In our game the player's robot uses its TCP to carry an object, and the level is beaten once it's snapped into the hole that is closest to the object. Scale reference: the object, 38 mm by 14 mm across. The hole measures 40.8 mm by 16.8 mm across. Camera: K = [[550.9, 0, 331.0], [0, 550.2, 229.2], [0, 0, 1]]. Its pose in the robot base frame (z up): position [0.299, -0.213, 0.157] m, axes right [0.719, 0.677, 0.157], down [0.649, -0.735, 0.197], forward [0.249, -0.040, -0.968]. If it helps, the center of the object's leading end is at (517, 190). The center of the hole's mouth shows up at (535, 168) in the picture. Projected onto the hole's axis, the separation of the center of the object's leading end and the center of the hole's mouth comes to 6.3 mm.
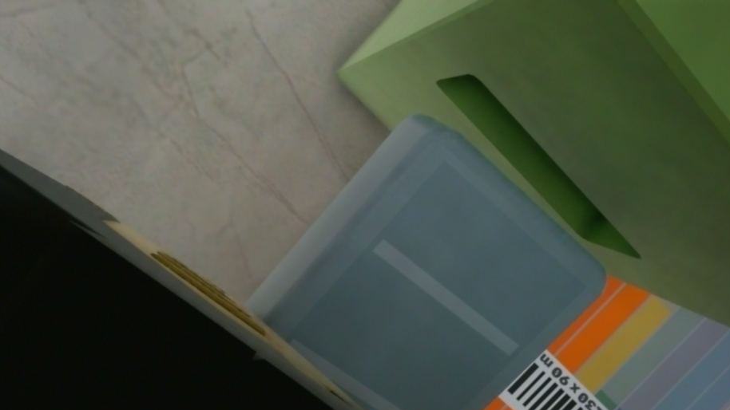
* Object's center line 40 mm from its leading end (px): (342, 377)
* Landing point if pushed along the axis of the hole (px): (547, 159)
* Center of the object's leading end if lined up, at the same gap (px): (508, 197)
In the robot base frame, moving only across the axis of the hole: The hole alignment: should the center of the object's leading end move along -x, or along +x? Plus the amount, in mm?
+x, 2.9 mm
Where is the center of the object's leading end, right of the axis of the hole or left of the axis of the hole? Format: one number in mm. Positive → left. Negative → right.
-0.4
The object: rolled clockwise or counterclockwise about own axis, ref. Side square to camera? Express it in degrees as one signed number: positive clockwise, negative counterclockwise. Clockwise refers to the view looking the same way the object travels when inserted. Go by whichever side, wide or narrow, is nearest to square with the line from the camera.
30
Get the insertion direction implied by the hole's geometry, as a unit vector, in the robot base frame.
[0.00, 1.00, 0.00]
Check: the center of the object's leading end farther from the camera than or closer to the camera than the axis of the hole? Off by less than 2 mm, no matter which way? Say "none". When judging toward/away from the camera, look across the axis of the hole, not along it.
Closer
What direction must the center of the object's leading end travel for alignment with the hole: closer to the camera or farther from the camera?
Farther
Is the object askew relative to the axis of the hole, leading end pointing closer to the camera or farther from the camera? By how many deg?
Closer, 9°
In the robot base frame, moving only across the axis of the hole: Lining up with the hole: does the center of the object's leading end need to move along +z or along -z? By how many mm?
-z, 6.8 mm
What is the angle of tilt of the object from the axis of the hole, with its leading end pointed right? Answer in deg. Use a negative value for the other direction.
0
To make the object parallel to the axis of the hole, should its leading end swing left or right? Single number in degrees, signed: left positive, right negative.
0
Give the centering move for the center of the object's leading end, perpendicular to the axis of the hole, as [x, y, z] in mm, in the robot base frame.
[2.9, 0.0, -6.8]
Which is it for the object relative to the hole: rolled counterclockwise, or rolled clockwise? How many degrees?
Clockwise, 5°
